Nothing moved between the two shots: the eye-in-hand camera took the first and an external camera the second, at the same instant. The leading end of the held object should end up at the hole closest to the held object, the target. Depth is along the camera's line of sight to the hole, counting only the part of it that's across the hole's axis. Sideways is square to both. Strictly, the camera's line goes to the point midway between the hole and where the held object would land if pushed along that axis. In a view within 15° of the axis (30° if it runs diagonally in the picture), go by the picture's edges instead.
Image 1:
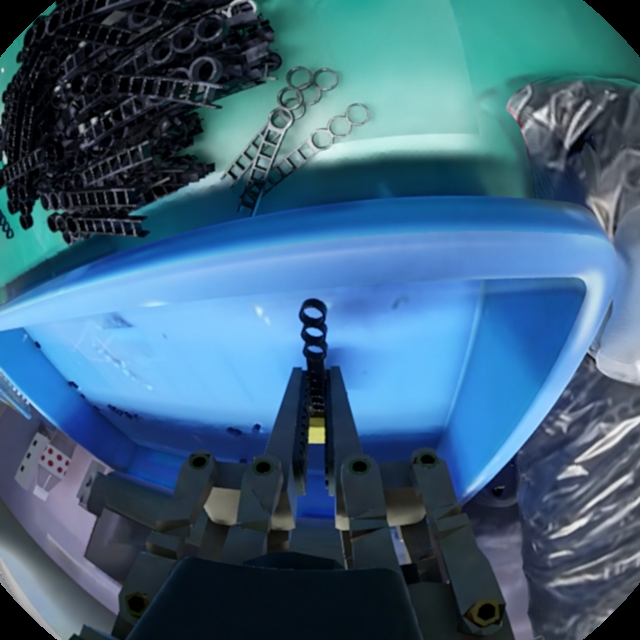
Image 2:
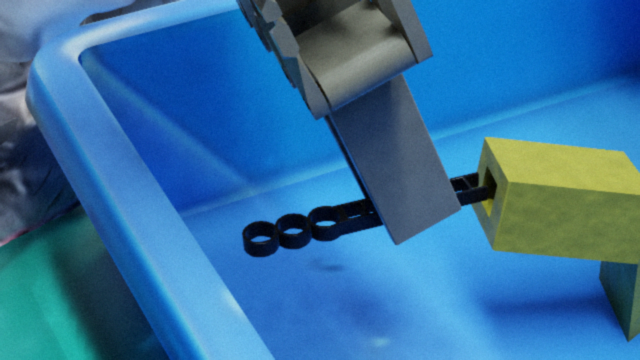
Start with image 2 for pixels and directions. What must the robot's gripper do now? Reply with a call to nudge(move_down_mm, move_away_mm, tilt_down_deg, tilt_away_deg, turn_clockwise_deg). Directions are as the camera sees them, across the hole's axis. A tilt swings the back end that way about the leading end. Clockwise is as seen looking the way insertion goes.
nudge(1.4, 2.5, -18, 3, -11)

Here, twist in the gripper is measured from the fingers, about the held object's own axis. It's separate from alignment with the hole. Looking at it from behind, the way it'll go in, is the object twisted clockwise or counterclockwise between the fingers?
clockwise

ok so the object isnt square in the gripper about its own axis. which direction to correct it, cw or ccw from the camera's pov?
ccw

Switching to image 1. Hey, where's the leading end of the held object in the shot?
(319, 411)

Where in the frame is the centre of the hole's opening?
(321, 409)

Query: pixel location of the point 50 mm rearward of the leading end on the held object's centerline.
(314, 341)

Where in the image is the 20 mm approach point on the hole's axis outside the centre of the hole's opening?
(328, 396)

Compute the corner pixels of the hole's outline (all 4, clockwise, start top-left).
(309, 399), (333, 400), (334, 418), (309, 418)

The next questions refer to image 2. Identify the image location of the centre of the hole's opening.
(488, 191)

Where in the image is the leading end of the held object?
(482, 185)

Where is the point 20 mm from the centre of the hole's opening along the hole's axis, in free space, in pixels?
(419, 184)

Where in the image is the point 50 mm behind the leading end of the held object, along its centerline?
(310, 227)

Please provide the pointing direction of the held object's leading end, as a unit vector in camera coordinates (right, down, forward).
[0.95, -0.22, 0.20]

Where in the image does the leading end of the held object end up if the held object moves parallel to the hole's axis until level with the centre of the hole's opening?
(491, 186)

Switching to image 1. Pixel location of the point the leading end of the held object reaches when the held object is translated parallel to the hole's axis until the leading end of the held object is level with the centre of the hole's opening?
(318, 413)

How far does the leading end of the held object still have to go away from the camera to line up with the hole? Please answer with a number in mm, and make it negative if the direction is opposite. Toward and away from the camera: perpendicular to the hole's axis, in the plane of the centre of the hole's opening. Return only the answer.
2.8

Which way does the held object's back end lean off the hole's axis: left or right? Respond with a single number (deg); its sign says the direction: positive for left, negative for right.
16
